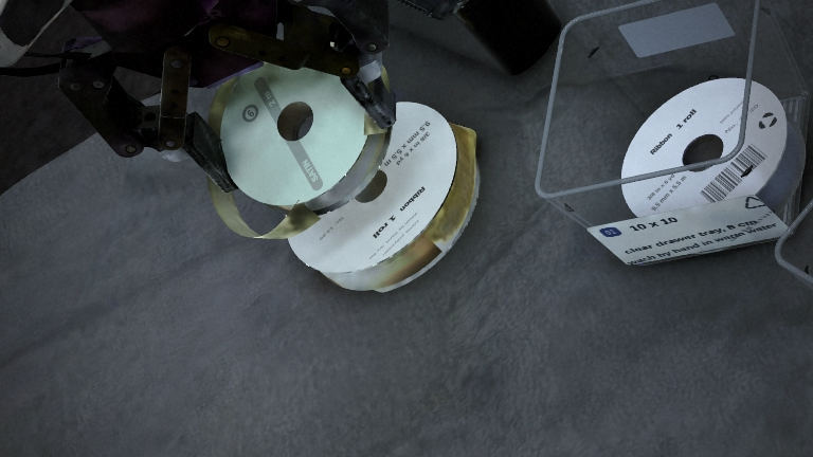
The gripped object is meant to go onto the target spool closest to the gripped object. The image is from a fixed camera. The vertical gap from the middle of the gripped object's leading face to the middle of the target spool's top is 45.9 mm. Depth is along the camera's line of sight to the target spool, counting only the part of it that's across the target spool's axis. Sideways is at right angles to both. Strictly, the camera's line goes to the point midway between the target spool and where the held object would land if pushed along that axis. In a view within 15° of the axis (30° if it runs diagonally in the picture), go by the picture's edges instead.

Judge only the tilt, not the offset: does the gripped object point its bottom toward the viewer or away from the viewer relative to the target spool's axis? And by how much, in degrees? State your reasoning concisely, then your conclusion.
If it were straight, the gripped object would be seen about 51° from end-on
It's seen about 36° from end-on
Its top leans 51 - 36 = 15° toward the viewer, so its bottom points away from the viewer
Answer: Away, 15°
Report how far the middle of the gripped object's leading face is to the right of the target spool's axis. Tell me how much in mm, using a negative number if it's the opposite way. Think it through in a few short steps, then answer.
Bottom at (316, 134), target spool at (369, 185)
Gap along the axis ≈ 45.9 mm
Pushed straight on, it lands at (367, 187)
Its miss has a component of 1.9 px to the left
Scale that way ≈ 2.06 px/mm
Offset = 1.9 / 2.06 = 0.9 mm
Answer: -0.9
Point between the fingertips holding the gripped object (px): (321, 156)
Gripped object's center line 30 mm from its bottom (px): (283, 114)
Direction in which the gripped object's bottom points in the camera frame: [0.48, 0.28, 0.83]
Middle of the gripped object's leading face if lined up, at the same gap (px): (317, 132)
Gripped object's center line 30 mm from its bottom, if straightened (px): (281, 97)
